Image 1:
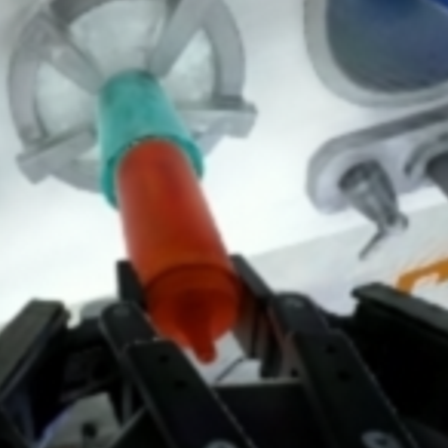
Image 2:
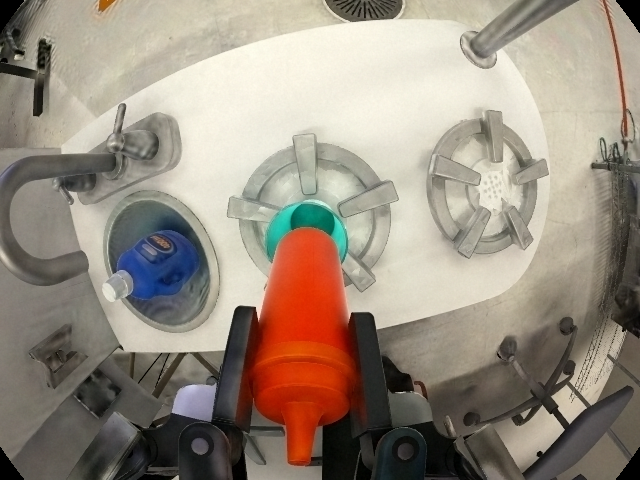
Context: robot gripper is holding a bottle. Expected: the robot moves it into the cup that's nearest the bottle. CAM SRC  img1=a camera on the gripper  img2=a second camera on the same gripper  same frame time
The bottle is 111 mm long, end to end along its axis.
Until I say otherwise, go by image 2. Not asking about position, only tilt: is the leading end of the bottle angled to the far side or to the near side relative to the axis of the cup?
Near side

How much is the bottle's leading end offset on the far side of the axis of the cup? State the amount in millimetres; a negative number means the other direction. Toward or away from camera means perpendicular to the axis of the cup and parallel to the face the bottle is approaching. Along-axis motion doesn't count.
5.2

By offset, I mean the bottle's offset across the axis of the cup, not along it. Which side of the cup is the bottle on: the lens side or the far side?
the far side

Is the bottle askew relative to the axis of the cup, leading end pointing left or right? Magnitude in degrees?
Left, 6 deg

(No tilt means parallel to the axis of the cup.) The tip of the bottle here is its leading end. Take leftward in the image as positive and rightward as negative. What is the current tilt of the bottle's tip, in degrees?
6°
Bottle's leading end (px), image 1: [152, 175]
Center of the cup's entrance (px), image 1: [152, 179]
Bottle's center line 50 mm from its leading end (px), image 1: [170, 236]
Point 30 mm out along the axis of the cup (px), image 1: [165, 223]
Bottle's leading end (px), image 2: [307, 255]
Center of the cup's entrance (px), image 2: [306, 243]
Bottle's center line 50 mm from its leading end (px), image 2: [304, 315]
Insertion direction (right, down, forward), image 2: [0.02, -0.24, 0.97]
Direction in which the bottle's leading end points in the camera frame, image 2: [-0.02, -0.44, 0.90]
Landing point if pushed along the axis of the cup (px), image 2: [307, 253]
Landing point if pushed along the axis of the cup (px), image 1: [151, 170]
